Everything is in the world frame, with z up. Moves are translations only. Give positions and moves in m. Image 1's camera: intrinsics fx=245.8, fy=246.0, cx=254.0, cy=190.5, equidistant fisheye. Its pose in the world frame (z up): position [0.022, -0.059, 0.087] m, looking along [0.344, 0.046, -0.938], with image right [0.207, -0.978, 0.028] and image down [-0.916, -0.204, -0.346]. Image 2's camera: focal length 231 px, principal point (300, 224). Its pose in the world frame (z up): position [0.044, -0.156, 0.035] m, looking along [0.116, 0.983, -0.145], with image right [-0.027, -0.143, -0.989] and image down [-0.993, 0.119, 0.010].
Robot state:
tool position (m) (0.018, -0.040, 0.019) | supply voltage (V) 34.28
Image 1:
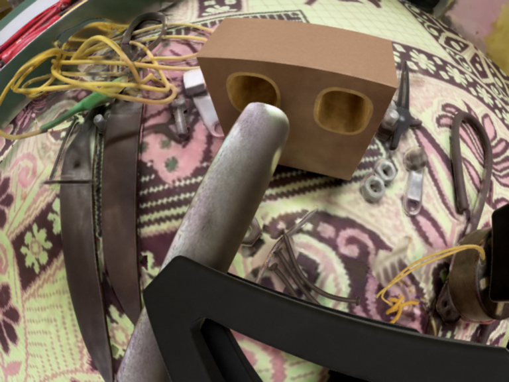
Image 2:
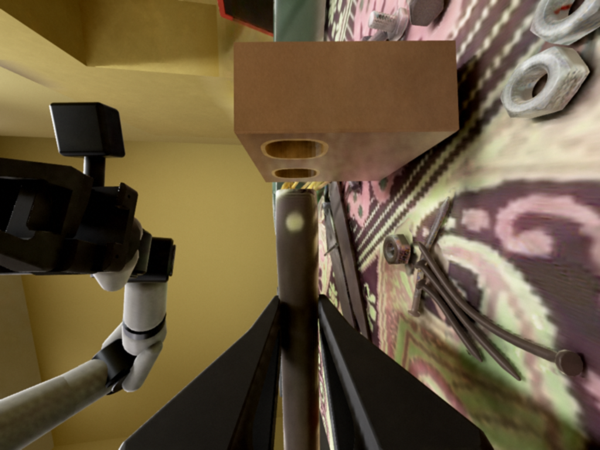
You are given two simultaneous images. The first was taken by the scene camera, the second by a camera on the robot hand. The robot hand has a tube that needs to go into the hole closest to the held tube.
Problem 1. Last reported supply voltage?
34.28 V

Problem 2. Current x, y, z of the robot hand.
(0.018, -0.040, 0.019)

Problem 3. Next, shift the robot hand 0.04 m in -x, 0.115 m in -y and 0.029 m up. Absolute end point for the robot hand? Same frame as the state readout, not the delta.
(-0.022, -0.155, 0.048)
